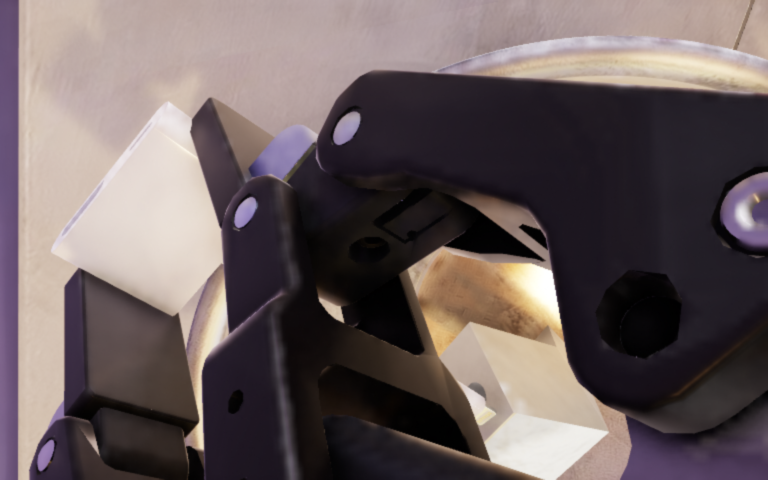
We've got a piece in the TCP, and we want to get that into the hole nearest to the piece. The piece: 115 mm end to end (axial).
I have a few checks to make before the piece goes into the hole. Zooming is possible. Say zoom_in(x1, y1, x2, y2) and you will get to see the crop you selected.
zoom_in(440, 340, 570, 470)
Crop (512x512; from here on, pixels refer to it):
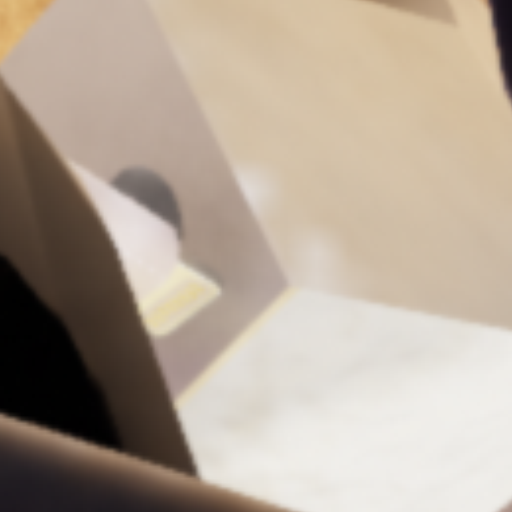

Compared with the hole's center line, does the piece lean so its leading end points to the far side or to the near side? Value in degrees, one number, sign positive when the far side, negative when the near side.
3

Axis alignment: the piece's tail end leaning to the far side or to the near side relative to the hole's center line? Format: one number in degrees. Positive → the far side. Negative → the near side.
-3

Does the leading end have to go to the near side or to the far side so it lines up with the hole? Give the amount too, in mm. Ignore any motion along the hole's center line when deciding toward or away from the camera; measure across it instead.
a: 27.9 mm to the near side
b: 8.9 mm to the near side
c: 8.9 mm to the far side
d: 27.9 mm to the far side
c

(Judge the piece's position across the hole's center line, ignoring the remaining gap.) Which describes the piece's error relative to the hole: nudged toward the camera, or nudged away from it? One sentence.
It's nudged toward the camera.

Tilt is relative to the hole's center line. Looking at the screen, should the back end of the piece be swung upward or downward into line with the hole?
downward

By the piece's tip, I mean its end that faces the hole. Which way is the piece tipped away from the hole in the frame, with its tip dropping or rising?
dropping

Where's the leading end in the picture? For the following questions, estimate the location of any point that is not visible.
[192, 309]

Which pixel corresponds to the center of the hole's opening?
[120, 250]

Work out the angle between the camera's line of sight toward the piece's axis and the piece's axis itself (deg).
45

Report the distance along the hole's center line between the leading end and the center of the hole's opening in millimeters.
0.6 mm

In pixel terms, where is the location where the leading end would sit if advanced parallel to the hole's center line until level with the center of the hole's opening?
[199, 310]

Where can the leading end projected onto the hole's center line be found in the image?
[114, 248]
